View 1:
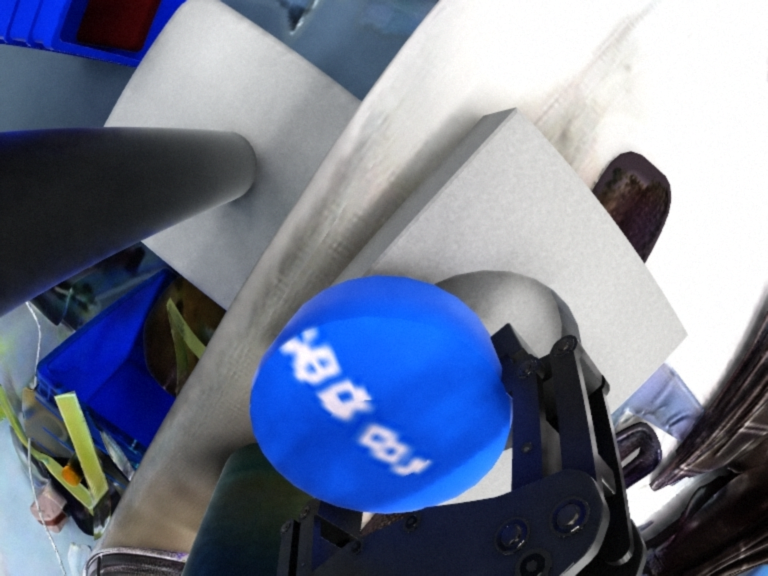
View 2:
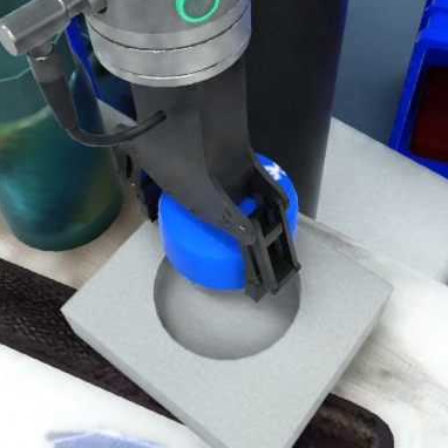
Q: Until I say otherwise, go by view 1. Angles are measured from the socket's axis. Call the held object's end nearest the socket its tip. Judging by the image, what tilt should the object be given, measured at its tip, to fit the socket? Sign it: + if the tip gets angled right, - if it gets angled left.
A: -4°
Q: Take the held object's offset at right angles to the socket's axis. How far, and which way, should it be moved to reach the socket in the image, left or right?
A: 31 mm right
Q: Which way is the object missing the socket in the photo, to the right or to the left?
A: It's missing it to the left.
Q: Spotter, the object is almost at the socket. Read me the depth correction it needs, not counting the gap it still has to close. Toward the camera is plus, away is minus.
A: -10 mm
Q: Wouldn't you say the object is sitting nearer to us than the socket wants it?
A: Yes
